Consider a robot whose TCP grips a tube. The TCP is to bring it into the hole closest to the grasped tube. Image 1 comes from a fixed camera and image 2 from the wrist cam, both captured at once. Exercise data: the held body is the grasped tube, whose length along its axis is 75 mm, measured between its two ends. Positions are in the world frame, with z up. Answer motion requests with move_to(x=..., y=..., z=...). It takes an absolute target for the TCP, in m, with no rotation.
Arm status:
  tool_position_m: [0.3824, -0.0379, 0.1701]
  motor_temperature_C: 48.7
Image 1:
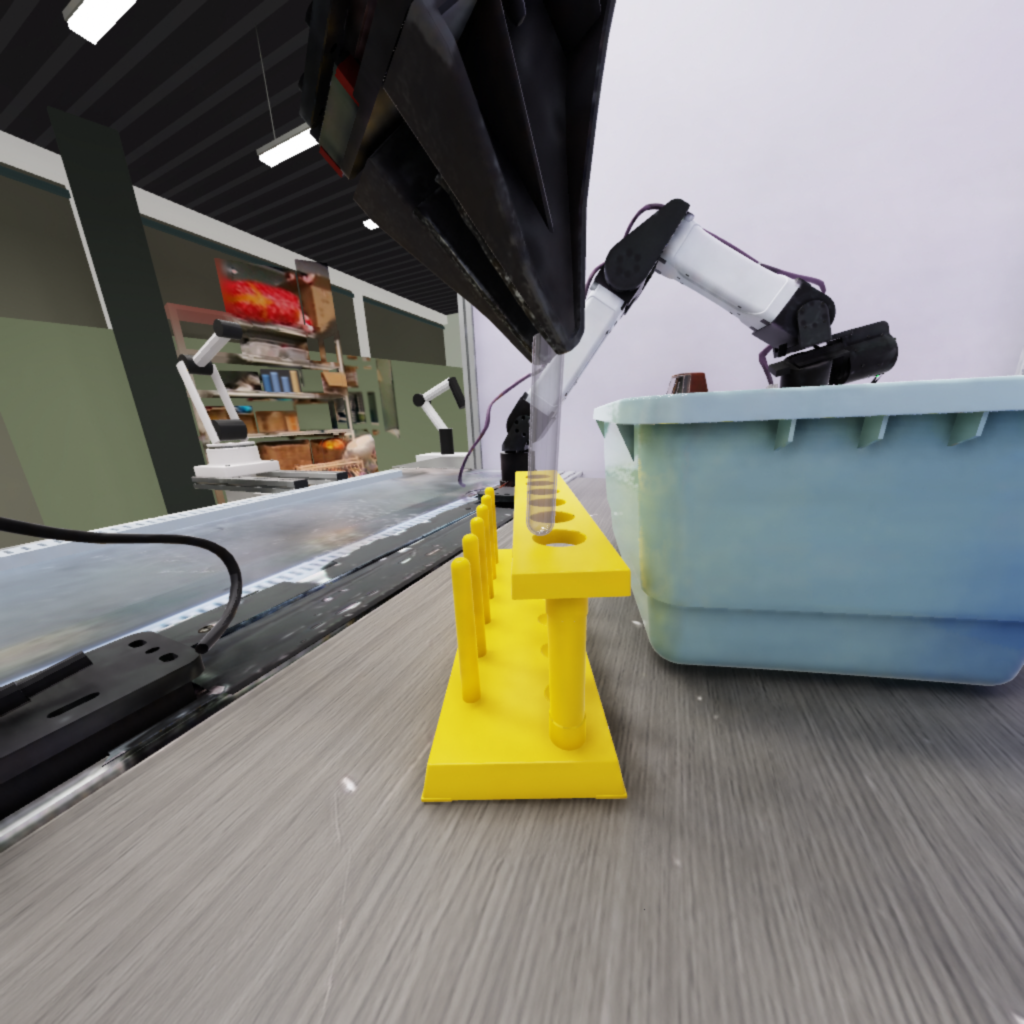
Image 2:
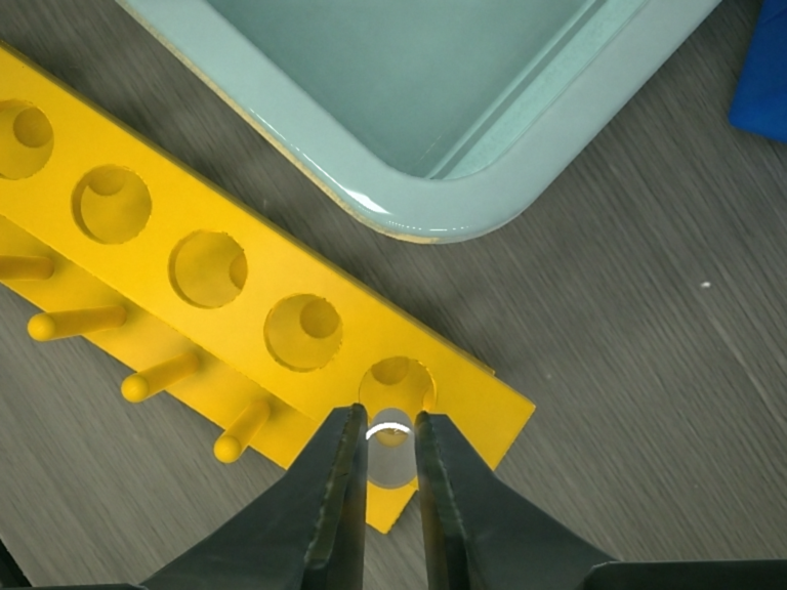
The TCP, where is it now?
[0.3824, -0.0379, 0.1701]
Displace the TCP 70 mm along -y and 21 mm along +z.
move_to(x=0.3824, y=-0.1079, z=0.1911)
